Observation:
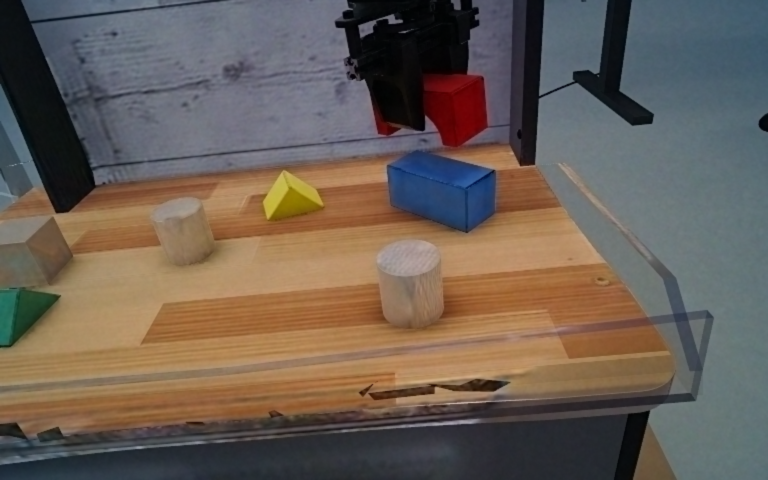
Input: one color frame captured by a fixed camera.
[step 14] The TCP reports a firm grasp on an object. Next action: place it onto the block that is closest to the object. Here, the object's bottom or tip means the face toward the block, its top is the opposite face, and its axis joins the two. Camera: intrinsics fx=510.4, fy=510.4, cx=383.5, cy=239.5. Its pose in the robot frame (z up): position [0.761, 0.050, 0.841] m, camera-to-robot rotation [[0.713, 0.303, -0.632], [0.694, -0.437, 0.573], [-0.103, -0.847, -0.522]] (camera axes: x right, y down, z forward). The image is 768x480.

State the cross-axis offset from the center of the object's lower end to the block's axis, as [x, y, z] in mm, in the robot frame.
[8.4, -4.1, 0.0]
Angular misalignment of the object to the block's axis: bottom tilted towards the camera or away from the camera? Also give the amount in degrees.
1 degree away
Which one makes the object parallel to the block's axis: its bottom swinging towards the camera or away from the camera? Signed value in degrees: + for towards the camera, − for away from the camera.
1
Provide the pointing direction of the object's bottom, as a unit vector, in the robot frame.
[0.05, 0.07, -1.00]
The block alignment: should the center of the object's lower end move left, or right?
Right
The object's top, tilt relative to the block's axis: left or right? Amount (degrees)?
5 degrees left
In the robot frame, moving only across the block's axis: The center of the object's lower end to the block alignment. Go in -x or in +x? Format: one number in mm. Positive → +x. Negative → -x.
8.4
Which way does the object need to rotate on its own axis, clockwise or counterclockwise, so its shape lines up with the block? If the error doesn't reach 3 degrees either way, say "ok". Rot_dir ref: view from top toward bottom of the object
ok
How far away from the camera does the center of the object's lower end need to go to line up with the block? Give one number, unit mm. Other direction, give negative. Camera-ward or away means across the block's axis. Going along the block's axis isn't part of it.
-8.5
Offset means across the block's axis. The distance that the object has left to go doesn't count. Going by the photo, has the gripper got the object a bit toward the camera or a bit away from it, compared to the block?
A bit away from the camera, 8.5 mm.
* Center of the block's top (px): (439, 167)
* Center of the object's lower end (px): (430, 131)
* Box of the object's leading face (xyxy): [377, 116, 488, 148]
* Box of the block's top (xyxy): [384, 148, 497, 189]
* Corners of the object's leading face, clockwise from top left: (377, 134), (408, 116), (488, 127), (457, 148)
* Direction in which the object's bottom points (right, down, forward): [0.19, 0.83, 0.53]
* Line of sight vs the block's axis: 66 degrees
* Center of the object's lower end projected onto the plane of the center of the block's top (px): (432, 161)
